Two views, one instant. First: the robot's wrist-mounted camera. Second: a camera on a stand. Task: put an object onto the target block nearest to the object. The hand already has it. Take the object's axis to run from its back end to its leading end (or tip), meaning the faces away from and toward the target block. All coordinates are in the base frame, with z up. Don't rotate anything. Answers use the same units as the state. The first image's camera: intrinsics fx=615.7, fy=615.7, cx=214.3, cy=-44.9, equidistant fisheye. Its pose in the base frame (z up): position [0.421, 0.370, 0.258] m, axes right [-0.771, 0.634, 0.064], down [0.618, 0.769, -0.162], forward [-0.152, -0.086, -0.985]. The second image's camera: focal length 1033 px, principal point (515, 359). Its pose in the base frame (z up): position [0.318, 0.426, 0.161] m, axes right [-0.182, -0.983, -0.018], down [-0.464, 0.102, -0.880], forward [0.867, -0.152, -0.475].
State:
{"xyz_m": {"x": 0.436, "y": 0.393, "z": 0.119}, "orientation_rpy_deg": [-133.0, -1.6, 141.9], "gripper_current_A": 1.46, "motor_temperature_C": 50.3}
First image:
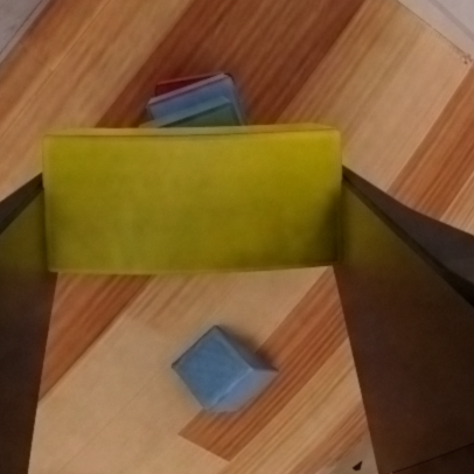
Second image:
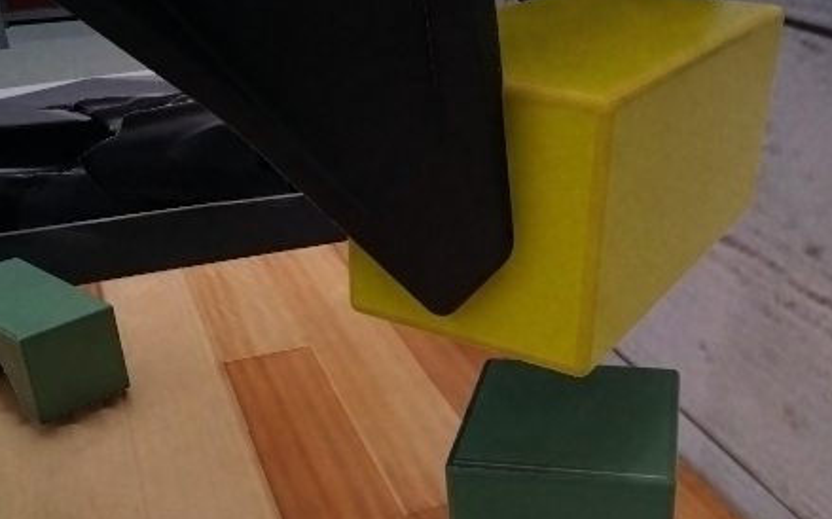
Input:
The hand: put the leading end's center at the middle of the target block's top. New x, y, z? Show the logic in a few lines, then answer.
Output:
Now at {"x": 0.436, "y": 0.393, "z": 0.119}
Move by {"x": -0.002, "y": 0.001, "z": -0.022}
x: 0.436 - 0.002 = 0.434
y: 0.393 + 0.001 = 0.394
z: 0.119 - 0.022 = 0.097
=> {"x": 0.434, "y": 0.394, "z": 0.097}
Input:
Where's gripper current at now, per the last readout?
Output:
1.46 A
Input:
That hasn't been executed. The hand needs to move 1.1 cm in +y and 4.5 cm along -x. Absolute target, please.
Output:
{"x": 0.391, "y": 0.404, "z": 0.119}
